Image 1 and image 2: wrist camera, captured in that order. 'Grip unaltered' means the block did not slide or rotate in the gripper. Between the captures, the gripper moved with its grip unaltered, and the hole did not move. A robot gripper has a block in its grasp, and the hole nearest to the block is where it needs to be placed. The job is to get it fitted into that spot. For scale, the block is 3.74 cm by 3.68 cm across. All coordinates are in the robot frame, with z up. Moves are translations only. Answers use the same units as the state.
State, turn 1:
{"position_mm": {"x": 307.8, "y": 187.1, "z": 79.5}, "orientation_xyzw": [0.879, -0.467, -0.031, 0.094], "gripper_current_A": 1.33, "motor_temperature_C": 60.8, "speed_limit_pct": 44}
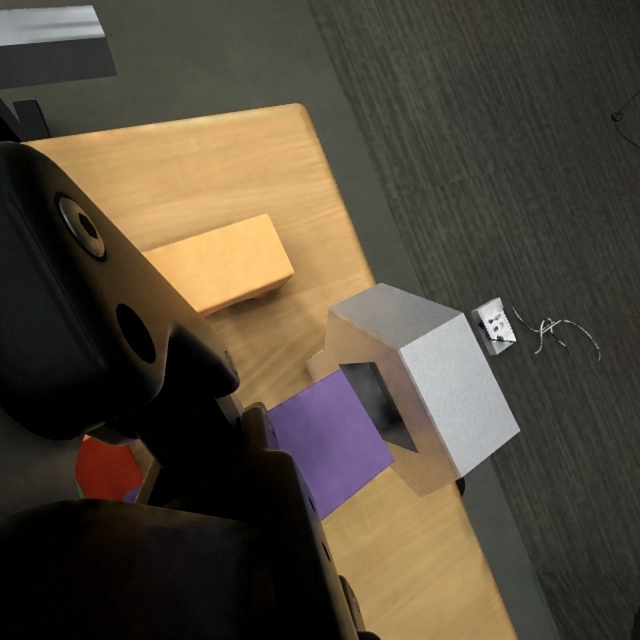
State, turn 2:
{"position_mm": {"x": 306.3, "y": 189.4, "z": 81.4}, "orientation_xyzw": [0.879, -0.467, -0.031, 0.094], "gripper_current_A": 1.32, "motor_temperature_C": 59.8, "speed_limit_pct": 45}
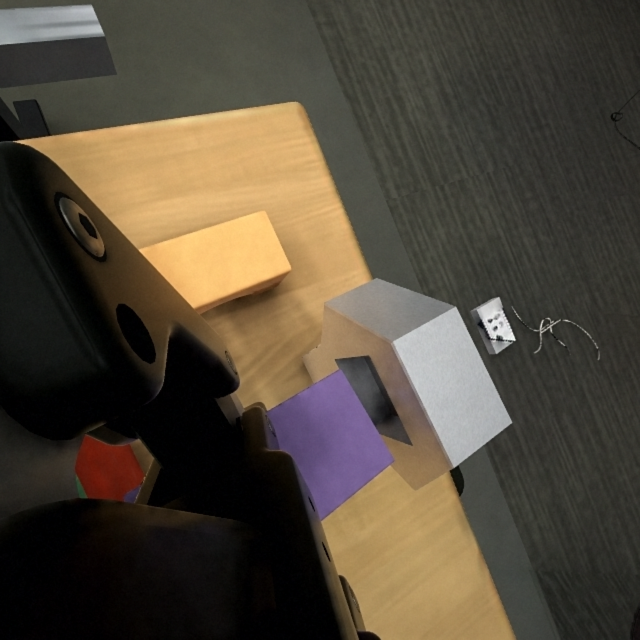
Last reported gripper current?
1.32 A
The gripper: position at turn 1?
{"x": 307.8, "y": 187.1, "z": 79.5}
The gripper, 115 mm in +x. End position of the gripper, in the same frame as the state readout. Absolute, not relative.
{"x": 421.3, "y": 189.4, "z": 81.4}
